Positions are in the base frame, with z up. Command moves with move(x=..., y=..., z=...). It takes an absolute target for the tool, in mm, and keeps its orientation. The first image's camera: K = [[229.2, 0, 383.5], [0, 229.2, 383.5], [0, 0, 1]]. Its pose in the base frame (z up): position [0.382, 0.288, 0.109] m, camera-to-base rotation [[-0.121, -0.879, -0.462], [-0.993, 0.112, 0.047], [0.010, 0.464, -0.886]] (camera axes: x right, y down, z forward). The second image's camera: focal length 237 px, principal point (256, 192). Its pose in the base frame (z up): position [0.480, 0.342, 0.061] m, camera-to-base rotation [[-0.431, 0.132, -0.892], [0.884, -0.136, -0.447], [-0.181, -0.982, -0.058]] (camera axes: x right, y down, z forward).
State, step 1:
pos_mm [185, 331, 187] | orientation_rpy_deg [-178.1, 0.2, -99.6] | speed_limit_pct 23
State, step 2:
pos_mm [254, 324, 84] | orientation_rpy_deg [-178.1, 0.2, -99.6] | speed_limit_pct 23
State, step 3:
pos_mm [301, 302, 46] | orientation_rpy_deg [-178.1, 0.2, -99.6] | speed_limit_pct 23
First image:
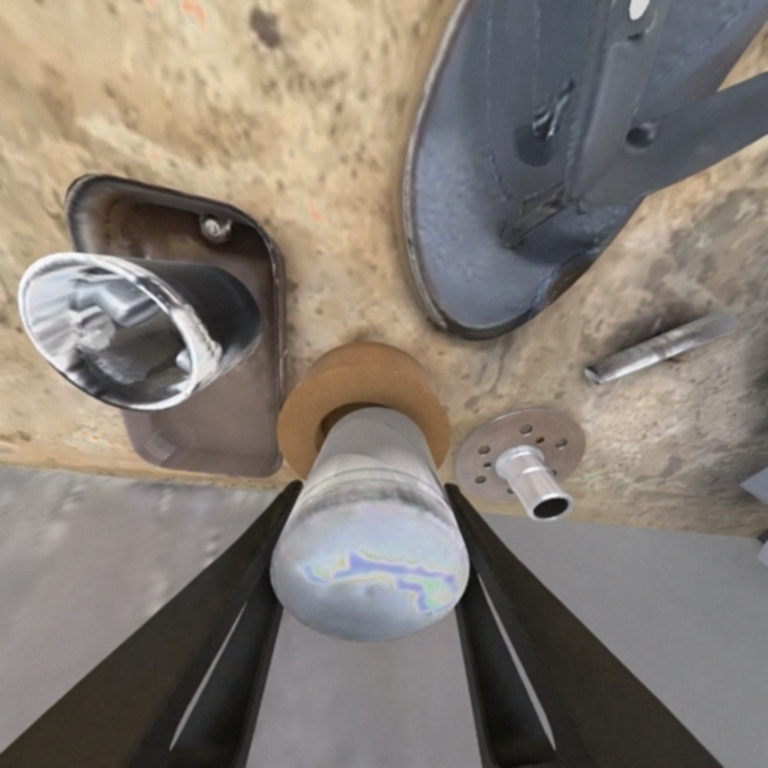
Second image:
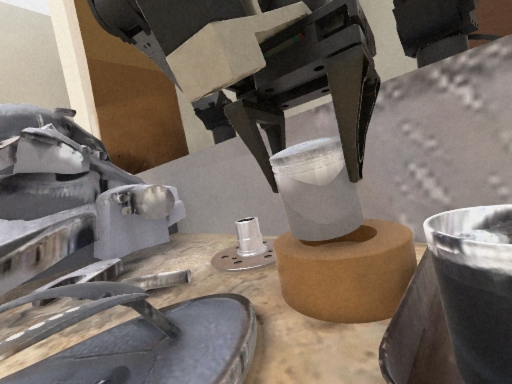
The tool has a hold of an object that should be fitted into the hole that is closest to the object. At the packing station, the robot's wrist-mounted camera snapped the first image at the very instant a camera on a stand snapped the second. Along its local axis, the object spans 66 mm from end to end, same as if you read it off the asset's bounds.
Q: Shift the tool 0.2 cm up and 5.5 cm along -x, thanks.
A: move(x=246, y=302, z=48)
